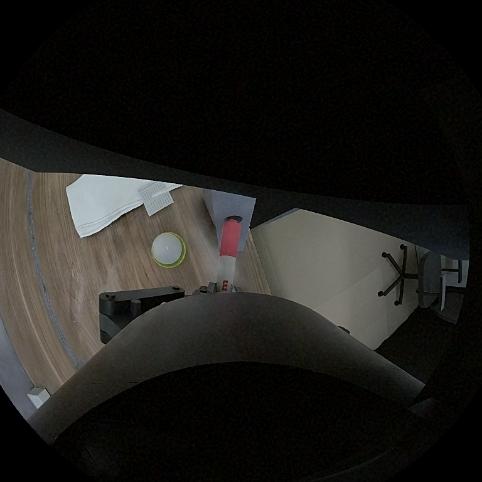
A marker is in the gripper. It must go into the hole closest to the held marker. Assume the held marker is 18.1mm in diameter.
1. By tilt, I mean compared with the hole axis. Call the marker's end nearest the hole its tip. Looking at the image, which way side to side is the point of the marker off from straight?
Right
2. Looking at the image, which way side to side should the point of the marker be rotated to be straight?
Left
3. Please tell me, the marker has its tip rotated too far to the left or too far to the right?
Too far to the right.
